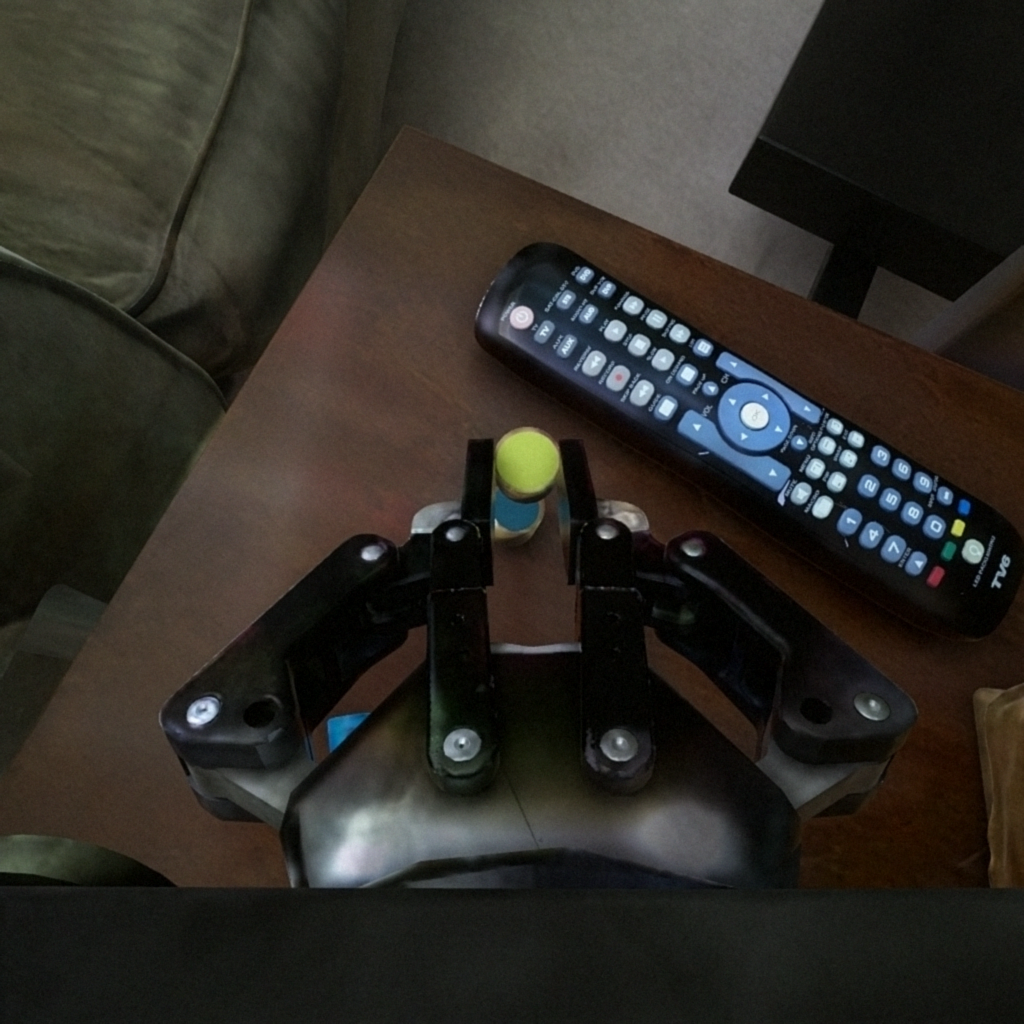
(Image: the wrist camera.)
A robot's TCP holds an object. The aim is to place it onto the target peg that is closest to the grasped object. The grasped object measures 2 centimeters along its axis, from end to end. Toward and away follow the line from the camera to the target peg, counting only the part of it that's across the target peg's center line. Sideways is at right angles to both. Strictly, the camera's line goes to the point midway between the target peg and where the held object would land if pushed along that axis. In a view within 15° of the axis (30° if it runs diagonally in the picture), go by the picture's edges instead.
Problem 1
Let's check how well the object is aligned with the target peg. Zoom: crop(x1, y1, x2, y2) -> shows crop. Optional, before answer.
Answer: crop(430, 420, 570, 560)
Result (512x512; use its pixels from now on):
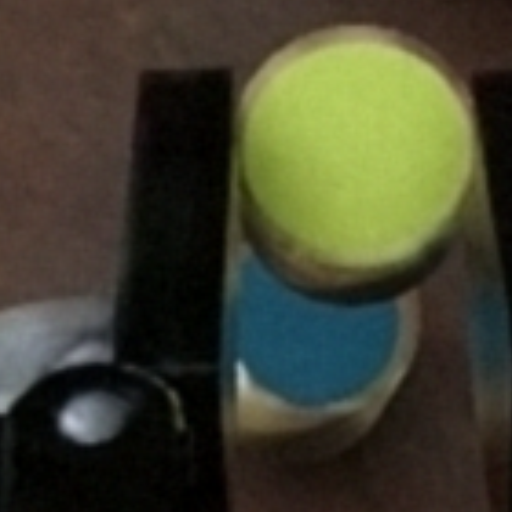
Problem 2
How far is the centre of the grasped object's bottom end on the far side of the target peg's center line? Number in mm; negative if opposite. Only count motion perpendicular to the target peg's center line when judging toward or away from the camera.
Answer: 2
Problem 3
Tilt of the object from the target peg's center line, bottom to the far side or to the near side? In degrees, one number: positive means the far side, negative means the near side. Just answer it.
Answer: 12
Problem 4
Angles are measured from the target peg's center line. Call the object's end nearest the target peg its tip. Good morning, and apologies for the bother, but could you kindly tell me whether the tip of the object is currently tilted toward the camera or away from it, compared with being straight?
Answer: Away
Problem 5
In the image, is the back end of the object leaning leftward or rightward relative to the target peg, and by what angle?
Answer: Leftward, 3°
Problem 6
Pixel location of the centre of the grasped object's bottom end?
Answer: [351, 195]
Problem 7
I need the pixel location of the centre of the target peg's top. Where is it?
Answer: [320, 308]
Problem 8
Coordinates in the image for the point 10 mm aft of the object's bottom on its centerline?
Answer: [353, 170]
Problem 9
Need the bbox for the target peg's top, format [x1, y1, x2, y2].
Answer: [218, 213, 421, 406]
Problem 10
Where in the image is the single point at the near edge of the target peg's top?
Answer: [281, 398]
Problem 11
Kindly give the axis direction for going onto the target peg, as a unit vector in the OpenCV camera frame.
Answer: [-0.13, 0.31, 0.94]
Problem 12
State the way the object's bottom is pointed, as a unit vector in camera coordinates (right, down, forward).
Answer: [0.00, 0.15, 0.99]
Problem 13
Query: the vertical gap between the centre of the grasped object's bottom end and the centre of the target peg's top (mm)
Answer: 21
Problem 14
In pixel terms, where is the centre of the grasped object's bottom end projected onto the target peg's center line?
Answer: [358, 223]
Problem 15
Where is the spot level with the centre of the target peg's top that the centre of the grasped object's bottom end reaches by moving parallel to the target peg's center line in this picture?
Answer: [314, 282]
